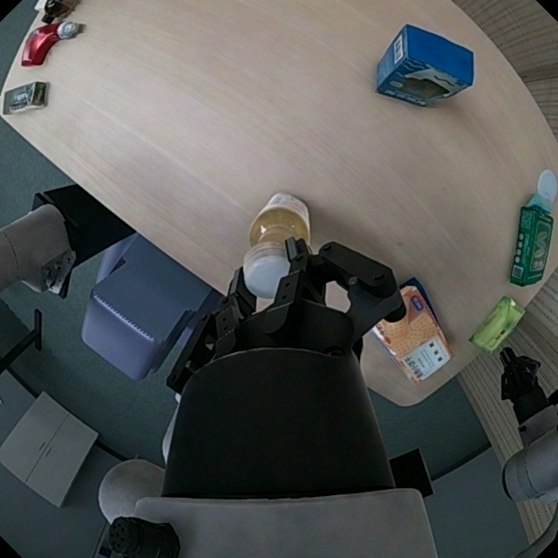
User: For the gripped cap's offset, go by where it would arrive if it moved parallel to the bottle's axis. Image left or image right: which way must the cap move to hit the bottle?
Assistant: Image right

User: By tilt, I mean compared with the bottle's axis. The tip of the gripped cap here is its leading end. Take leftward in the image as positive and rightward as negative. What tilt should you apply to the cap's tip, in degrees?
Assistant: -14°

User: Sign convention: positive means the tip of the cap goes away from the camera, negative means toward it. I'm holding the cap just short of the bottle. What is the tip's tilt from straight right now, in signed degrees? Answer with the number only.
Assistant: -12

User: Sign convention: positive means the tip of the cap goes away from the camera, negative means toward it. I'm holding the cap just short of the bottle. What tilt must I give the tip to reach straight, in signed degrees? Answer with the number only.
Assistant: 12

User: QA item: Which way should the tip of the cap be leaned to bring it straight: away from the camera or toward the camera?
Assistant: The tip should be leaned 12° away from the camera.
